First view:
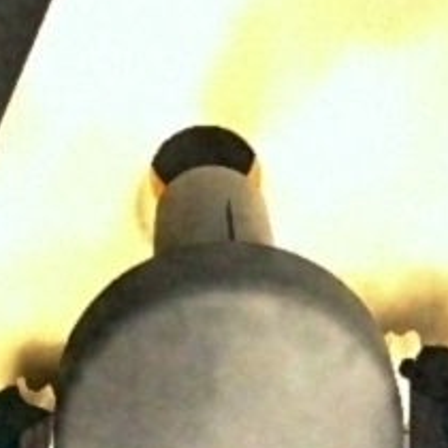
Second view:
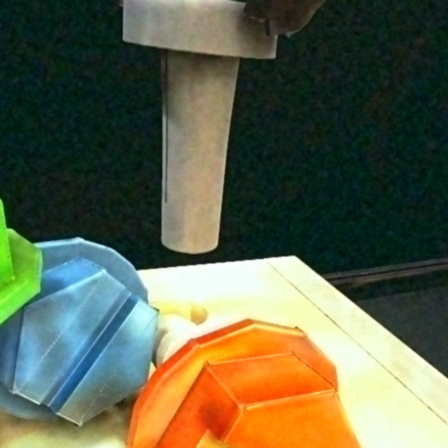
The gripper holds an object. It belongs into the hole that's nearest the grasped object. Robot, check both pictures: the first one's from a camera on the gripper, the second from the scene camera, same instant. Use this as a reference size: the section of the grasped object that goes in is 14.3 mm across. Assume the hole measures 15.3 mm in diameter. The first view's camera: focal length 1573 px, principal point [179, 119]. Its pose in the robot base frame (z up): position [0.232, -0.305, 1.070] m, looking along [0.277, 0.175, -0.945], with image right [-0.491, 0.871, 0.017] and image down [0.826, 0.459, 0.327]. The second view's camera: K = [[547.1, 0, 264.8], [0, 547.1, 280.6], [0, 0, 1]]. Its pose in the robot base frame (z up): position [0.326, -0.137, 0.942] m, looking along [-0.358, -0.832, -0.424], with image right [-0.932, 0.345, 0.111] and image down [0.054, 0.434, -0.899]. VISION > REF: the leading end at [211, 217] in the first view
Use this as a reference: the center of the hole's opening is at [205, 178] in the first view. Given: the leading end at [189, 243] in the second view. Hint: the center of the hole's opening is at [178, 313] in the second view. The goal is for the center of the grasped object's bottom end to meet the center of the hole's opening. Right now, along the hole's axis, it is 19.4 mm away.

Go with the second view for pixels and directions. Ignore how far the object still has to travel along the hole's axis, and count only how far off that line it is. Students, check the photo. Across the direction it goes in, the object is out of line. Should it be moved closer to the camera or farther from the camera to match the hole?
Closer

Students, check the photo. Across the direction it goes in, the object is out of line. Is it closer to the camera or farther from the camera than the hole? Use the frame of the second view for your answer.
Farther

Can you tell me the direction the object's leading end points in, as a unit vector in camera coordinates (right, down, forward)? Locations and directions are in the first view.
[-0.01, -0.32, 0.95]

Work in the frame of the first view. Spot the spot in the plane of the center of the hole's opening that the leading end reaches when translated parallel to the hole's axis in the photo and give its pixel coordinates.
[206, 162]

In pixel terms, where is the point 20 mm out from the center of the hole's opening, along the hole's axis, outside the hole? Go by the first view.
[210, 236]

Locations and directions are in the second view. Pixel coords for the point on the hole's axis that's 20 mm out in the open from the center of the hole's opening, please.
[182, 242]

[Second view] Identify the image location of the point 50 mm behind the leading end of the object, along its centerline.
[201, 25]

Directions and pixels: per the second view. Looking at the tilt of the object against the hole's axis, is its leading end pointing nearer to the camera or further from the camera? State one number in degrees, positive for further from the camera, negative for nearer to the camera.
0

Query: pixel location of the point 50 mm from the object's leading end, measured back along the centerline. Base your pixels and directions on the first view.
[227, 420]

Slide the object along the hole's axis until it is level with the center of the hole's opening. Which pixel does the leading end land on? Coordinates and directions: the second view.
[185, 310]
